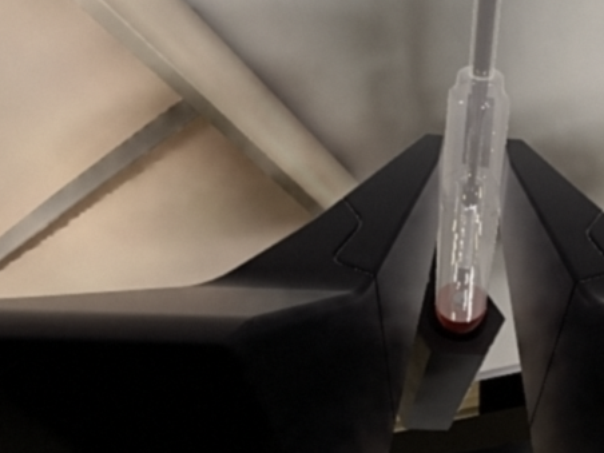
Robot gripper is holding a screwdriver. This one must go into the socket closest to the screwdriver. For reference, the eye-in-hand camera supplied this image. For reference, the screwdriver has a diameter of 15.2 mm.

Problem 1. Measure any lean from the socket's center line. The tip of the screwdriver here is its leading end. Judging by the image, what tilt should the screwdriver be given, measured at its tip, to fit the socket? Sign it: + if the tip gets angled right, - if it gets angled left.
-10°
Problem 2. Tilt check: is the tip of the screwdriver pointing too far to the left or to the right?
right
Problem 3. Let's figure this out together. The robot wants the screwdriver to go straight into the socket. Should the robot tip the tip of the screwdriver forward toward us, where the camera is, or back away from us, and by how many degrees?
Forward toward us, 3 degrees.
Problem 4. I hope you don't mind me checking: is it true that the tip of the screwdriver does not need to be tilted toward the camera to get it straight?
No
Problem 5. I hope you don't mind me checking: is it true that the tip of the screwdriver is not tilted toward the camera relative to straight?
Yes
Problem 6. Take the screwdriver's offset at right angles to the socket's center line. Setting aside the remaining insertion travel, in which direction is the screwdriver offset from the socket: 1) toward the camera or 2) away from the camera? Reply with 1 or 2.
1
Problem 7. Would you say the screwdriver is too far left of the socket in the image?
No
